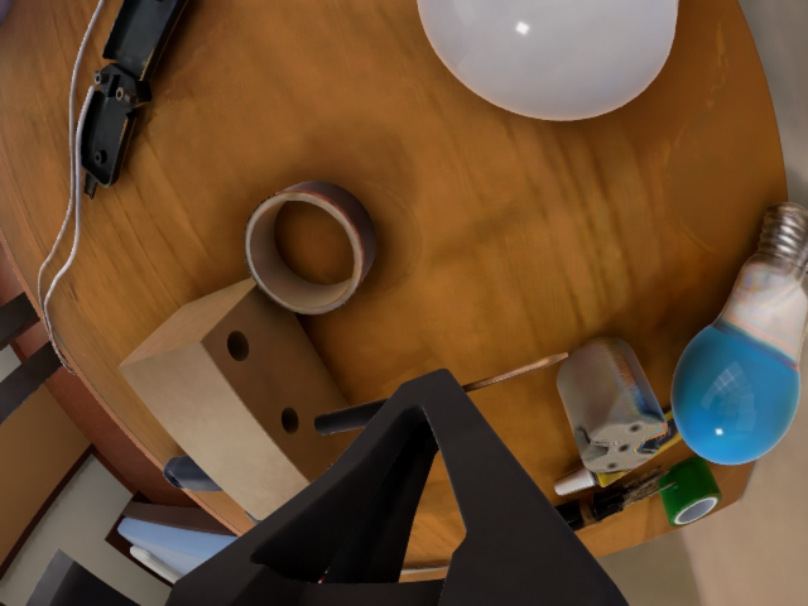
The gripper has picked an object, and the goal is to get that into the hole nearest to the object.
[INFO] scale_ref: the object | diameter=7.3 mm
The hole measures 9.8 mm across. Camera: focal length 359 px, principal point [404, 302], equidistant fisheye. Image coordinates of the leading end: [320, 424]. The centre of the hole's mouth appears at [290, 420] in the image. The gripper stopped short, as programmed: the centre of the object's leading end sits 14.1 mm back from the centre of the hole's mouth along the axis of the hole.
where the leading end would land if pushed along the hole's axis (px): [287, 427]
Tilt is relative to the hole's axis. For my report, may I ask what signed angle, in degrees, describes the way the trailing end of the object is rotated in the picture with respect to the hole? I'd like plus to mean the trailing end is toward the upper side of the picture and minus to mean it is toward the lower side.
+4°
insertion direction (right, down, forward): [-0.93, 0.24, 0.29]
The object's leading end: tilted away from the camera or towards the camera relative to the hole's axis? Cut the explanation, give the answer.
away
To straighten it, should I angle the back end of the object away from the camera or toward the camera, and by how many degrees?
Away from the camera, 12 degrees
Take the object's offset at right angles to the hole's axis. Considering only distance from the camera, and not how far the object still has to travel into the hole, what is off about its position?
It is too close to the camera
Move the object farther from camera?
Yes
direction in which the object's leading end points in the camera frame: [-0.82, 0.35, 0.44]
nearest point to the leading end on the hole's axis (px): [322, 416]
